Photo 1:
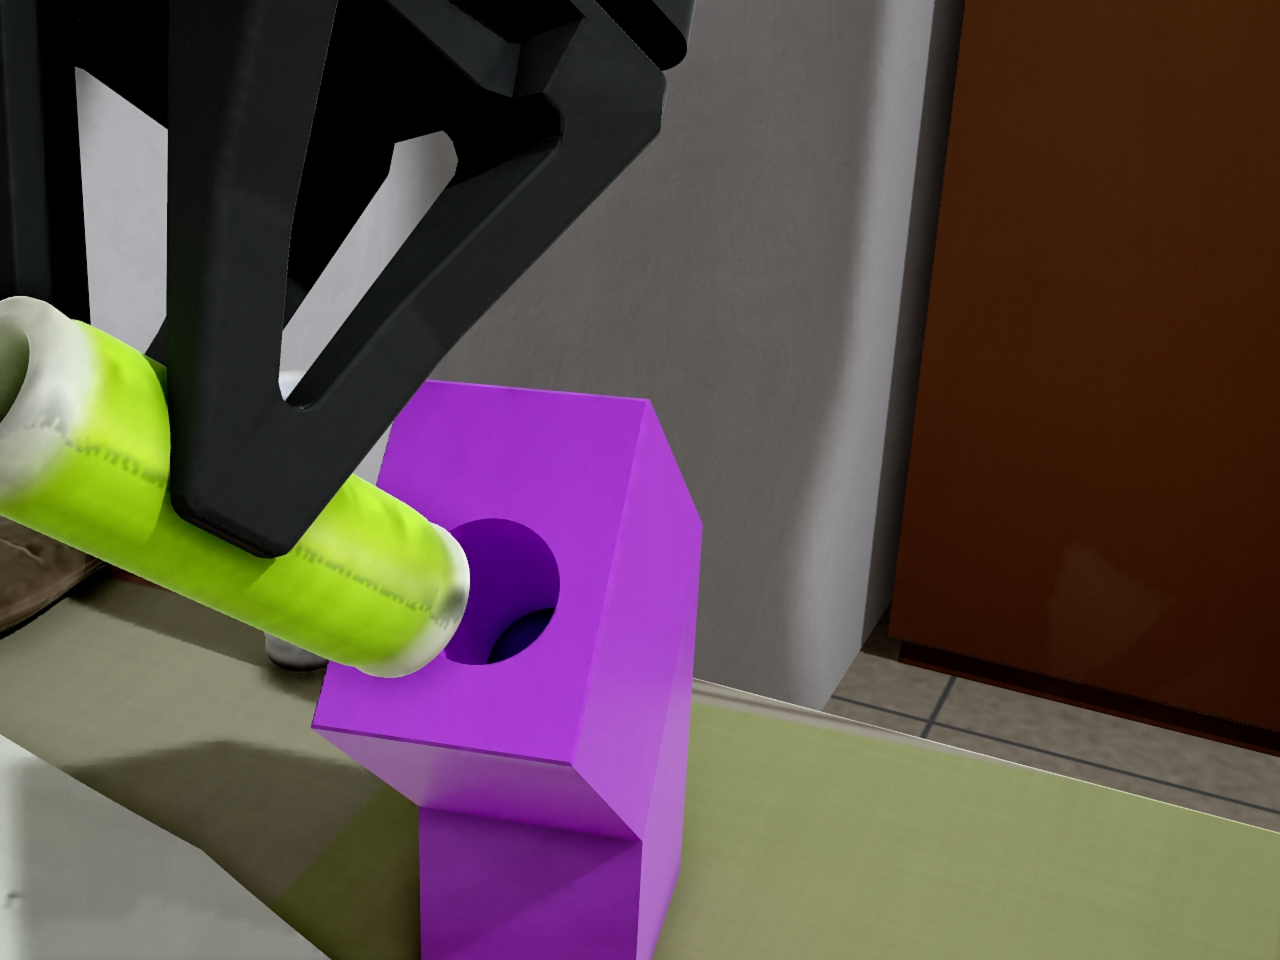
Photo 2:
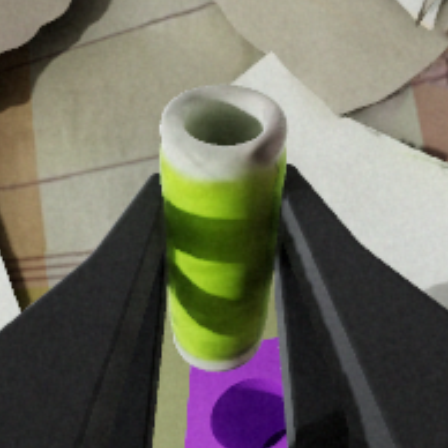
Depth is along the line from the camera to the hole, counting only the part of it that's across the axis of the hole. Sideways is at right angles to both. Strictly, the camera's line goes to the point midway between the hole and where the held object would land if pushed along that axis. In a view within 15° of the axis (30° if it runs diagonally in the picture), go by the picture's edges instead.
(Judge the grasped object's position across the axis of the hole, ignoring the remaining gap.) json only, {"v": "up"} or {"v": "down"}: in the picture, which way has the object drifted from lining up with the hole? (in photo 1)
{"v": "down"}

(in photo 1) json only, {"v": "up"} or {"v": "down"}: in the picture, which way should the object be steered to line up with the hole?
{"v": "up"}

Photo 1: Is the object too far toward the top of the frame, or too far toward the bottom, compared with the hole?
Too far toward the bottom

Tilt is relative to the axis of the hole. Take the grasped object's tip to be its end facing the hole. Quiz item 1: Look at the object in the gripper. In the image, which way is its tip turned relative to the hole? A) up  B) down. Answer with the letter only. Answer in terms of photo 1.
B

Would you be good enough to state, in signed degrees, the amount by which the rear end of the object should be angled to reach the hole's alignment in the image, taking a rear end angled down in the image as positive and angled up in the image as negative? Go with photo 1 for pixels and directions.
+3°

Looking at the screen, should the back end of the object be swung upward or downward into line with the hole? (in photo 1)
downward

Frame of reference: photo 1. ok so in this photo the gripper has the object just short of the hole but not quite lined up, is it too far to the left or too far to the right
too far to the left

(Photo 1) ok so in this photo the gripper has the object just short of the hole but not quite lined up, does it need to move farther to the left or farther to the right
farther to the right

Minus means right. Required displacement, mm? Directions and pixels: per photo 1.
-2 mm

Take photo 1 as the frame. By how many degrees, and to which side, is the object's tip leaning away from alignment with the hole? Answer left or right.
22 degrees, right
